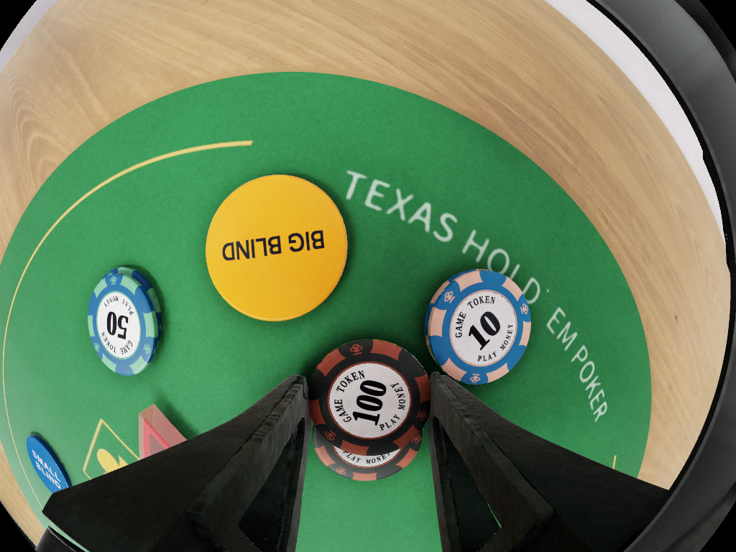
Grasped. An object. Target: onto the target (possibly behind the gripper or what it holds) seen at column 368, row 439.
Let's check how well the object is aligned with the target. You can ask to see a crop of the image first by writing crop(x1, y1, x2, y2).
crop(260, 190, 580, 510)
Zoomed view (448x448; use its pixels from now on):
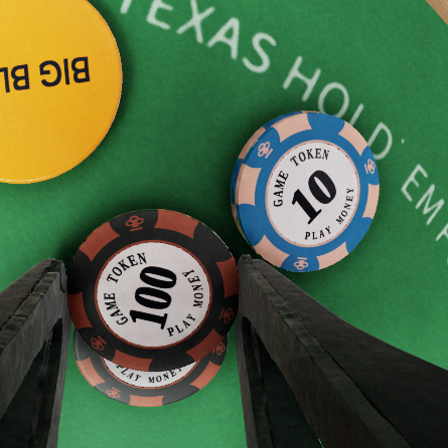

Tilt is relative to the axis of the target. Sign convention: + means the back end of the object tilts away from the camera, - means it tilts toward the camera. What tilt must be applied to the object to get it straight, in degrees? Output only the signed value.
+6

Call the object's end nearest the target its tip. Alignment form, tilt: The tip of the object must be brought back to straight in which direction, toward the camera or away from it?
The tip must be brought back 6° toward the camera.

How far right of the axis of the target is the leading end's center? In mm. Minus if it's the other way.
2.8

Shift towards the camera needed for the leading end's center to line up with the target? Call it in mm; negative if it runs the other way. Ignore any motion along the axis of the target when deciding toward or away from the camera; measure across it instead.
-17.3

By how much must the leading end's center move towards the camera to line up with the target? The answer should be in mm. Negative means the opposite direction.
-17.3
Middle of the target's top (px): (151, 348)
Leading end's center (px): (153, 292)
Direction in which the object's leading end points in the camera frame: [0.00, 0.11, 0.99]
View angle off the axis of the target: 30 deg
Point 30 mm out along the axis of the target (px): (163, 422)
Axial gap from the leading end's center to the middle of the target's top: 3.8 mm
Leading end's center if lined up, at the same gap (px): (153, 356)
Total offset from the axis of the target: 17.5 mm
